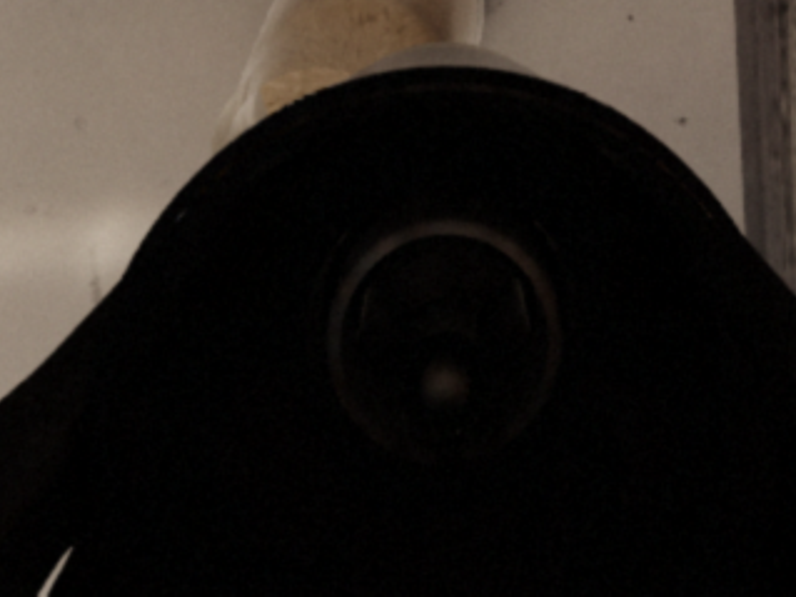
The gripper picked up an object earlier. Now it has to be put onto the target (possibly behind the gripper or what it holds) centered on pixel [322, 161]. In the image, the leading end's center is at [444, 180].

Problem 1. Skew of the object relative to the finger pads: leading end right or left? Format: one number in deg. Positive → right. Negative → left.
-1

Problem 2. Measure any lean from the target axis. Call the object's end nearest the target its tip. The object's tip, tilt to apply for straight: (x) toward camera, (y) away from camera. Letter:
x

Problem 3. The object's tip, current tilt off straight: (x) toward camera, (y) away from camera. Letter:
y
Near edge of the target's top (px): [345, 56]
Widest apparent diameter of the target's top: 225 px
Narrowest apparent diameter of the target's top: 208 px
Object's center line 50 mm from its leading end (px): [445, 398]
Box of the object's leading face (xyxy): [306, 41, 580, 323]
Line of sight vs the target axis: 33°
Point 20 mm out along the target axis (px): [292, 238]
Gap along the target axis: 5.2 mm
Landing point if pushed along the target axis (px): [445, 163]
